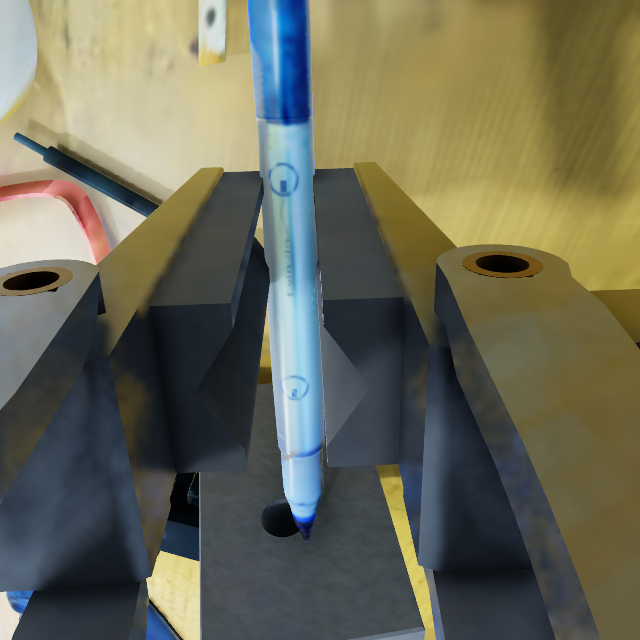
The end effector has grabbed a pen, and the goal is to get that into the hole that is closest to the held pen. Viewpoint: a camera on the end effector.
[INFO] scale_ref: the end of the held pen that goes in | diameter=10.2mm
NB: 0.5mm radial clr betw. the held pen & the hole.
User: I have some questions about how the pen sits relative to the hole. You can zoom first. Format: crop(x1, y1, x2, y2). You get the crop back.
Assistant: crop(190, 380, 440, 630)
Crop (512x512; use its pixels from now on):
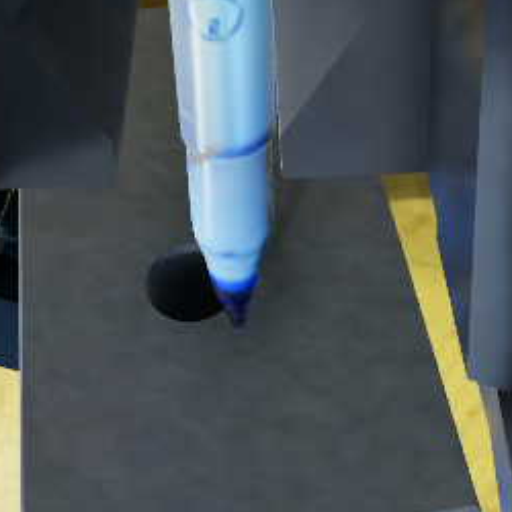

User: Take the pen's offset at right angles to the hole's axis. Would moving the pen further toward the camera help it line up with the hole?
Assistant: No

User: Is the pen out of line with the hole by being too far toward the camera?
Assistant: Yes

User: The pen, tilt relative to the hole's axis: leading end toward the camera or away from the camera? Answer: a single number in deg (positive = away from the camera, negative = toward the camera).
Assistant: -11

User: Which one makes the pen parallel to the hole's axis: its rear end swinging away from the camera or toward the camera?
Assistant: Toward

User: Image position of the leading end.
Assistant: [238, 330]

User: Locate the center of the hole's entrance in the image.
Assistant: [191, 281]

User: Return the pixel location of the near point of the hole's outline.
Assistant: [194, 321]

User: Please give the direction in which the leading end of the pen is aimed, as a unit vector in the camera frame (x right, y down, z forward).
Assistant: [0.03, 0.90, 0.43]

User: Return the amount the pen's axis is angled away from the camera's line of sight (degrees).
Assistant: 45°

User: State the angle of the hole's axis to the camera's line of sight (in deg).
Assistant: 36°

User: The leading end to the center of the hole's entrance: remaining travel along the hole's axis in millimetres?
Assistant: 1.7 mm

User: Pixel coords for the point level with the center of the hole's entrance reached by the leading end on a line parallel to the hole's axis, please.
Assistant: [239, 339]
